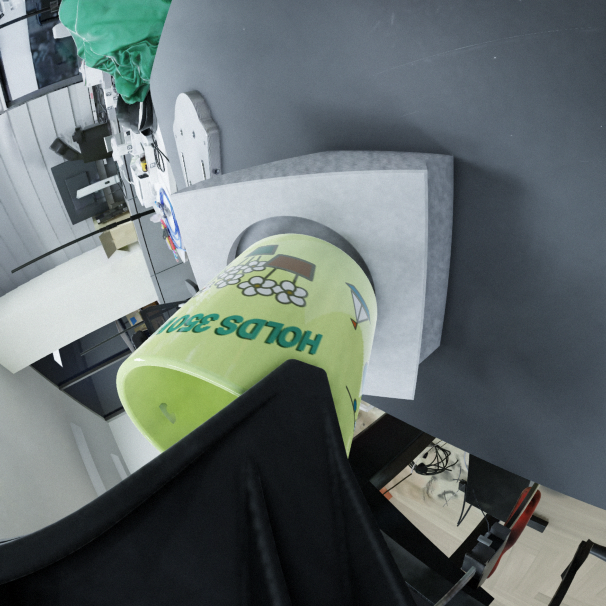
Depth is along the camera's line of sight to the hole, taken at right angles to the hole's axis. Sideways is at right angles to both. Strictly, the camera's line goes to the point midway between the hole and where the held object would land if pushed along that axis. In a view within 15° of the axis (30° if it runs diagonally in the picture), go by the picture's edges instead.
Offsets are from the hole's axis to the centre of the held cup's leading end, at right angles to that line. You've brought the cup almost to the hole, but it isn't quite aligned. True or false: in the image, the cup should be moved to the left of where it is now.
True
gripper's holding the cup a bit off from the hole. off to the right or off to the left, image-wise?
to the right
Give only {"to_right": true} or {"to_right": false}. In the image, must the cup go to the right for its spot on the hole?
{"to_right": false}
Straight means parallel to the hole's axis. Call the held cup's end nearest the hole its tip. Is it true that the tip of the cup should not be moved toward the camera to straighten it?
No
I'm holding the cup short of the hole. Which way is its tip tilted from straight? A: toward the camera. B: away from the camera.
B
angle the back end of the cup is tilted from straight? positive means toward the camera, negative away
+3°
